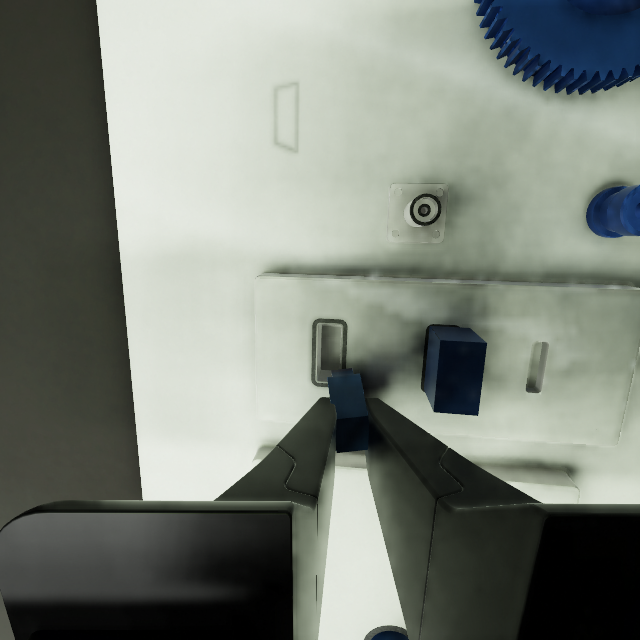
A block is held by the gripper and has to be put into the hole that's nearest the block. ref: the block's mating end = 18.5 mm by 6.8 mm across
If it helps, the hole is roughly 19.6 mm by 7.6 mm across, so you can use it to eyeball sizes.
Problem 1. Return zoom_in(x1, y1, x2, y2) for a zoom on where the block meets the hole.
zoom_in(220, 260, 480, 520)
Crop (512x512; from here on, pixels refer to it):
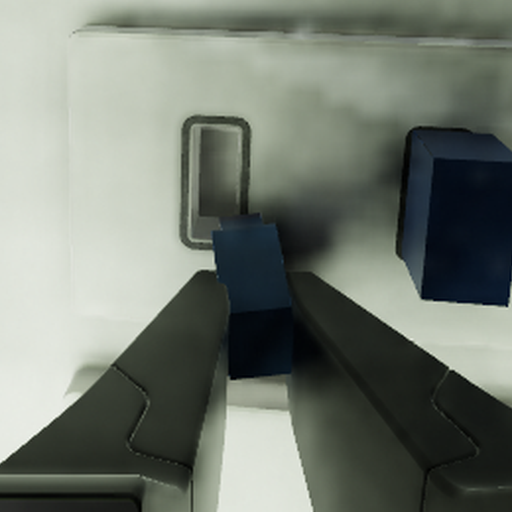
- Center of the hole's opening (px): x=214, y=184
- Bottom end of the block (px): x=245, y=266
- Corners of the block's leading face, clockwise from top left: x=219, y=217, x=260, y=212, x=271, y=315, x=231, y=319
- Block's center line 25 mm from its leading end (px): x=260, y=341
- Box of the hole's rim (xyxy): [190, 126, 239, 241]
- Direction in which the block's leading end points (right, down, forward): [-0.01, -0.20, 0.98]
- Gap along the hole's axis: 1.0 mm
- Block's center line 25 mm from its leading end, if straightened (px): x=237, y=344
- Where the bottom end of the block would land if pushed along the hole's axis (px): x=245, y=264

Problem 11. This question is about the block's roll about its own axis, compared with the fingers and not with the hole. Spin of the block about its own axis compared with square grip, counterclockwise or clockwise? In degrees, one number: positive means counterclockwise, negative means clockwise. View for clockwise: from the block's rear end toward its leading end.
7

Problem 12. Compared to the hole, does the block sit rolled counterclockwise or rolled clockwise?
Counterclockwise

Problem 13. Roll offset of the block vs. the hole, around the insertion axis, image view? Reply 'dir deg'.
ccw 8

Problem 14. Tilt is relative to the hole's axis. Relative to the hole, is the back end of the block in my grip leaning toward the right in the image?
Yes

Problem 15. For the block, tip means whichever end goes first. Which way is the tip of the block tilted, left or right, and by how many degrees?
Left, 7 degrees

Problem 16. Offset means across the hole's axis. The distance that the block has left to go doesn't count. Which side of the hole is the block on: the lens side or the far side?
the far side

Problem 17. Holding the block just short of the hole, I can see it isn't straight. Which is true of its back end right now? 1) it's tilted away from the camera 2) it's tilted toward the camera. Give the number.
2

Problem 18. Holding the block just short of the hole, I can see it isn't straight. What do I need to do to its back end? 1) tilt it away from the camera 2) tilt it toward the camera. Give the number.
1

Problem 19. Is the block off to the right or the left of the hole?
It's off to the right.

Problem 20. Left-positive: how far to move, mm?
7.4 mm
